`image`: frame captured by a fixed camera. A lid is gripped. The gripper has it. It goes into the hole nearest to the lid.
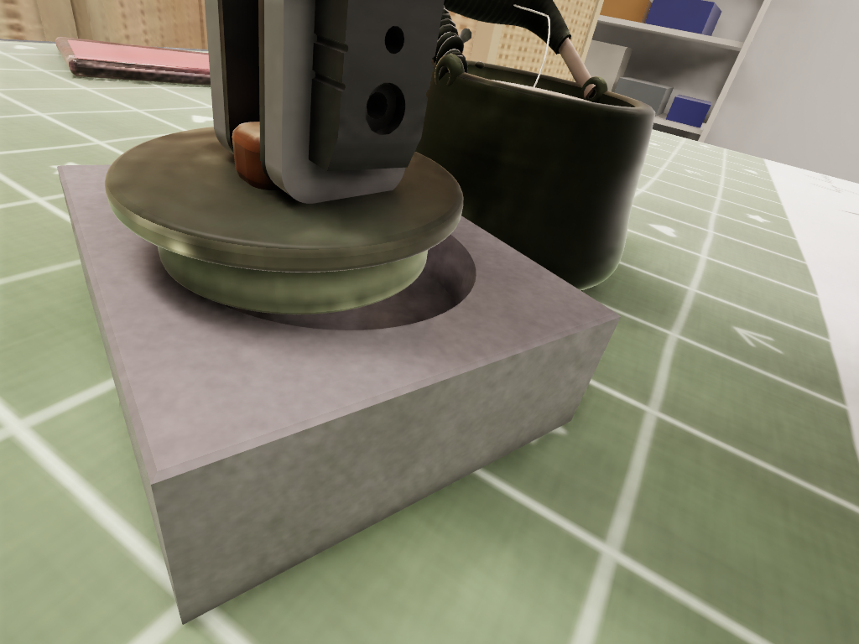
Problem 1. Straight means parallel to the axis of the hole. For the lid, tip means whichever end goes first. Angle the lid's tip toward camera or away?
toward

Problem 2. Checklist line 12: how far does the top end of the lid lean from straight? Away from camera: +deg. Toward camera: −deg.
-2°

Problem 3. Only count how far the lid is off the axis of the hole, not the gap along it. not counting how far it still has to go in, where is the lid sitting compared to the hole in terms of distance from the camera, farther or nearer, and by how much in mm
nearer, 4 mm

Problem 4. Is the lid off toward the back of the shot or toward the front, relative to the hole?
Toward the front

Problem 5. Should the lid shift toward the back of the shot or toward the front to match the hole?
Toward the back

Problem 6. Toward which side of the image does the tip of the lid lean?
Right

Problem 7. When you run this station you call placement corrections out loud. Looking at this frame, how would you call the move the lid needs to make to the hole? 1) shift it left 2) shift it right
2

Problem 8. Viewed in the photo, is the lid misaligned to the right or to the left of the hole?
Left

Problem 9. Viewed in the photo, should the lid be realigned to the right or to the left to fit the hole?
Right
